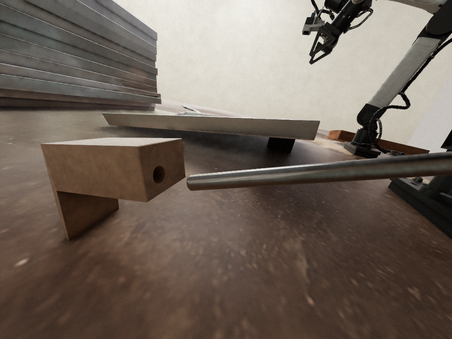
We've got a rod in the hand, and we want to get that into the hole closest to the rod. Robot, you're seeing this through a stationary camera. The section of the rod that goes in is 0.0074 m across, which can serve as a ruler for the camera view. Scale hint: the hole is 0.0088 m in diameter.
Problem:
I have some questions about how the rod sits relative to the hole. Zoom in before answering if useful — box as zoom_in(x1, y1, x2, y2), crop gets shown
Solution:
zoom_in(140, 120, 270, 250)
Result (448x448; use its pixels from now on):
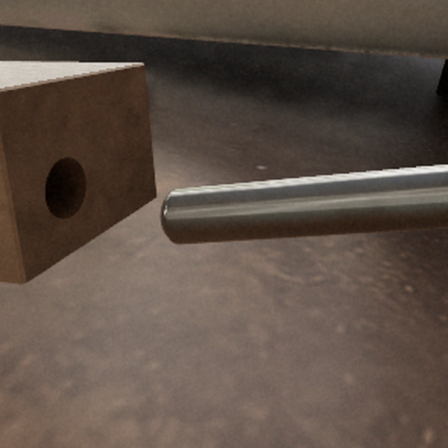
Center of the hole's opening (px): (66, 188)
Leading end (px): (170, 217)
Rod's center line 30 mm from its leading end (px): (396, 199)
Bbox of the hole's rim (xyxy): [45, 157, 86, 219]
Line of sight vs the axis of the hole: 52.8°
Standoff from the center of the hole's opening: 16.4 mm
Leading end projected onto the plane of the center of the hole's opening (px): (65, 208)
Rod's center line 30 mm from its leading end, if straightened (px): (397, 237)

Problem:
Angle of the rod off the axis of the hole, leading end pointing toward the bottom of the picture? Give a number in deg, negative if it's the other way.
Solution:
8.5

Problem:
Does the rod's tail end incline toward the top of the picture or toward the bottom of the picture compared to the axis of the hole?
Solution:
Up

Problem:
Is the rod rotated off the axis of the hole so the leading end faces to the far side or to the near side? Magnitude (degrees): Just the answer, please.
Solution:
Far side, 1.3°
